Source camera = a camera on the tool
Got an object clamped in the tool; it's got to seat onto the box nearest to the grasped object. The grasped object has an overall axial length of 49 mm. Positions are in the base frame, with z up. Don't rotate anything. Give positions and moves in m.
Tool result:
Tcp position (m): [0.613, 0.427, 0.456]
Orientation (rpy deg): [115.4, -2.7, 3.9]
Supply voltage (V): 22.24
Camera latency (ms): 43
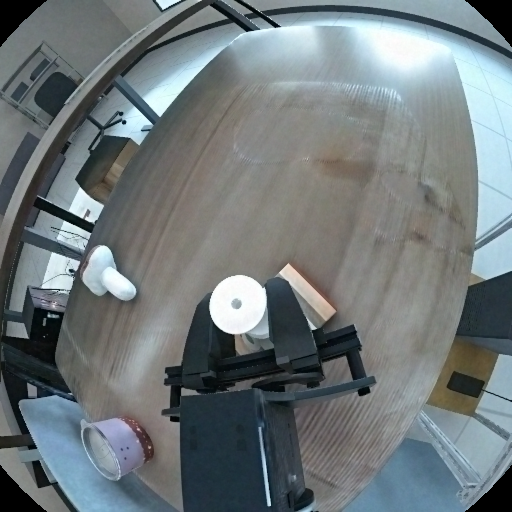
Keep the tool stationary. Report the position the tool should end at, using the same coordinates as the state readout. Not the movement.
[0.613, 0.427, 0.456]
